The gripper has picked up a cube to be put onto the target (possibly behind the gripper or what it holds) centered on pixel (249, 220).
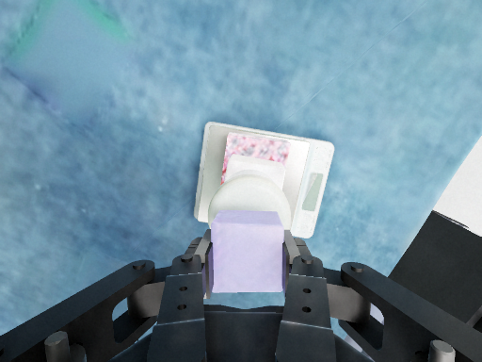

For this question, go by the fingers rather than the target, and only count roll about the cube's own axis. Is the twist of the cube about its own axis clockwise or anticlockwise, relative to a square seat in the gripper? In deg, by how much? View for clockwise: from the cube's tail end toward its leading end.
0.6° anticlockwise

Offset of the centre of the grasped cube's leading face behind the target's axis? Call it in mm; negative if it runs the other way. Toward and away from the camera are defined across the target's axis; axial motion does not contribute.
9.9

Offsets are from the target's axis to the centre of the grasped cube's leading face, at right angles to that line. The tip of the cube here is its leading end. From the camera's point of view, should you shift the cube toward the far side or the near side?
The near side

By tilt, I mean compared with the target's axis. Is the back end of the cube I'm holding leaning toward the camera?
Yes.

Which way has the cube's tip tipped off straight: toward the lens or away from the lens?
Away from the lens, by 7.2°.

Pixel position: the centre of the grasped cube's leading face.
(248, 237)

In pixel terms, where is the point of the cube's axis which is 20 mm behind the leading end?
(248, 248)

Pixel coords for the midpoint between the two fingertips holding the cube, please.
(248, 249)

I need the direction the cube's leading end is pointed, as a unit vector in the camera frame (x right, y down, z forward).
[0.04, -0.11, 0.99]

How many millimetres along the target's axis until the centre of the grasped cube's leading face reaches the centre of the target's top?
3.1 mm

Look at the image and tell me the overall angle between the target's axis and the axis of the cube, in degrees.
7.2
